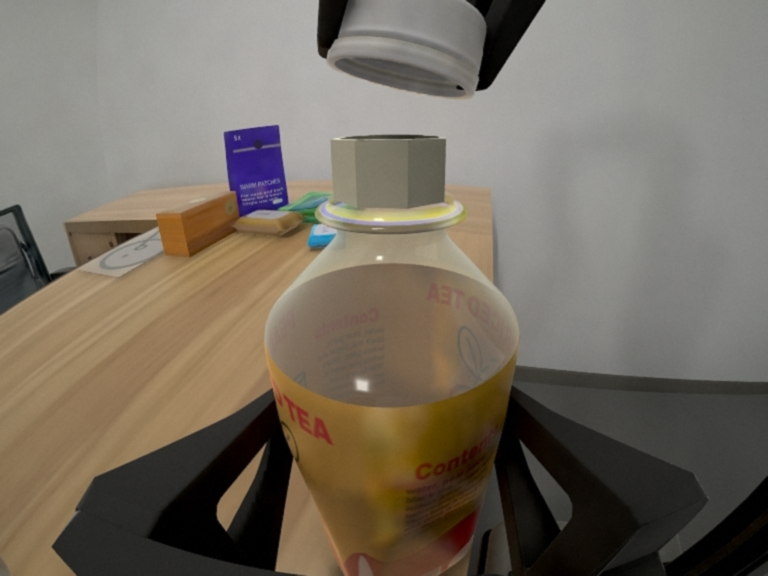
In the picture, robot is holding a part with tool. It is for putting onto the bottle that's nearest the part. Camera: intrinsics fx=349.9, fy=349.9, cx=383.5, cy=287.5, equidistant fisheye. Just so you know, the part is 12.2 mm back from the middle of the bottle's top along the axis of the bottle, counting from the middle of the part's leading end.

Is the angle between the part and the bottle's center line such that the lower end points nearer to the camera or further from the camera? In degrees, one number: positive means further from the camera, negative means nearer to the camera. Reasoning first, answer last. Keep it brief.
Lower end at (400, 78)
10 mm back along its center line: (411, 34)
If it were straight, that would be at (399, 31)
The difference has a component of 0.9 px further from the camera
At about 1.15 px/mm, that's 0.9 / 1.15 = 0.8 mm
Its upper end leans asin(0.8 / 10) = 5° that way, so its lower end points nearer to the camera
Answer: -5
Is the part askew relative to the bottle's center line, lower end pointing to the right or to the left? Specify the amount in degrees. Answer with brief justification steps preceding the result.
Lower end at (400, 78)
10 mm back along its center line: (411, 34)
If it were straight, that would be at (399, 31)
The difference has a component of 12.3 px to the right
At about 5.06 px/mm, that's 12.3 / 5.06 = 2.4 mm
Its upper end leans asin(2.4 / 10) = 14° that way, so its lower end points to the left
Answer: 14° left
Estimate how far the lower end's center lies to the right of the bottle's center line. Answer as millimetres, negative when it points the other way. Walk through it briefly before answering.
Lower end at (400, 78), bottle at (390, 136)
Gap along the axis ≈ 12.2 mm
Pushed straight on, it lands at (400, 136)
Its miss has a component of 10.5 px to the right
Scale that way ≈ 4.96 px/mm
Offset = 10.5 / 4.96 = 2.1 mm
Answer: 2.1
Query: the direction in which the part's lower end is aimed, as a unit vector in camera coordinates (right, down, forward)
[-0.23, 0.89, 0.39]
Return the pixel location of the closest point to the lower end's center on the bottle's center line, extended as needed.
(389, 78)
